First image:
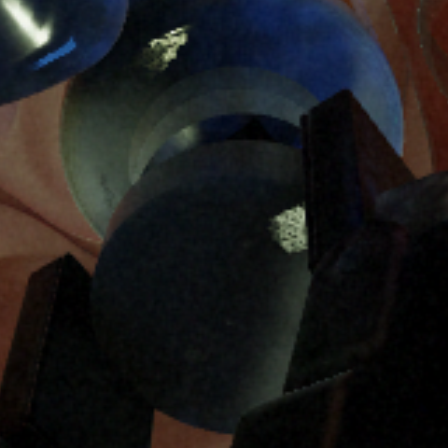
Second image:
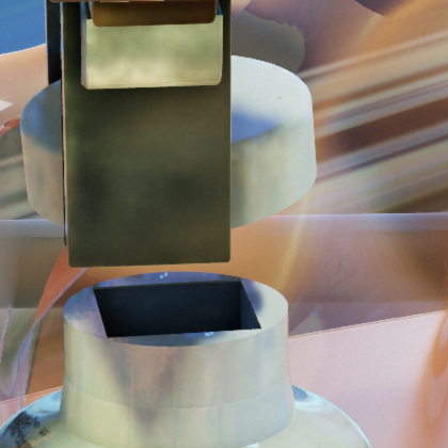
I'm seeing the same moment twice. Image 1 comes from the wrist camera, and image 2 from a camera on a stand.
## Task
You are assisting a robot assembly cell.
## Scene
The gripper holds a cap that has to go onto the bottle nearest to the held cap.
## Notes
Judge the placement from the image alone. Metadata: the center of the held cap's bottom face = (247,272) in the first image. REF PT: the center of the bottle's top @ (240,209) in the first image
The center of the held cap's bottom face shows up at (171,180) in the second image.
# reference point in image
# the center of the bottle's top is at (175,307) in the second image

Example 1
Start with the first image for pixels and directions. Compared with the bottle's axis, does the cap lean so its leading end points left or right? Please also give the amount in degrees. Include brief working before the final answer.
Leading end at (247,272)
10 mm back along its center line: (243,310)
If it were straight, that would be at (252,311)
The difference has a component of 8.6 px left
At about 7.85 px/mm, that's 8.6 / 7.85 = 1.1 mm
Its rear end leans asin(1.1 / 10) = 6° that way, so its leading end points right
Answer: Right, 6°
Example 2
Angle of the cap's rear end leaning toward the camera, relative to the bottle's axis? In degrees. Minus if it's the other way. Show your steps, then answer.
If it were straight, the cap would be seen about 31° from end-on
It's seen about 30° from end-on
Its rear end leans 31 - 30 = 1° toward the camera, so its leading end points away from the camera
Answer: 1
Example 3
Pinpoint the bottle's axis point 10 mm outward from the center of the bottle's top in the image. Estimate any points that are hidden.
(245,242)
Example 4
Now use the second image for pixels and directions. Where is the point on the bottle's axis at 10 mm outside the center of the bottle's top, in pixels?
(174,238)
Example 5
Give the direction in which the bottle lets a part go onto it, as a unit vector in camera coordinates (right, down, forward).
[0.01, 0.95, 0.32]
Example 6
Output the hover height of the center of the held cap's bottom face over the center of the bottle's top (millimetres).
18.4 mm
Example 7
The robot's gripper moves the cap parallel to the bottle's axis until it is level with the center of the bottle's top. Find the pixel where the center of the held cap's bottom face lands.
(174,307)
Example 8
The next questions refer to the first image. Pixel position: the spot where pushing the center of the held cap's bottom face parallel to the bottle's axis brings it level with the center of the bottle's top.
(239,208)
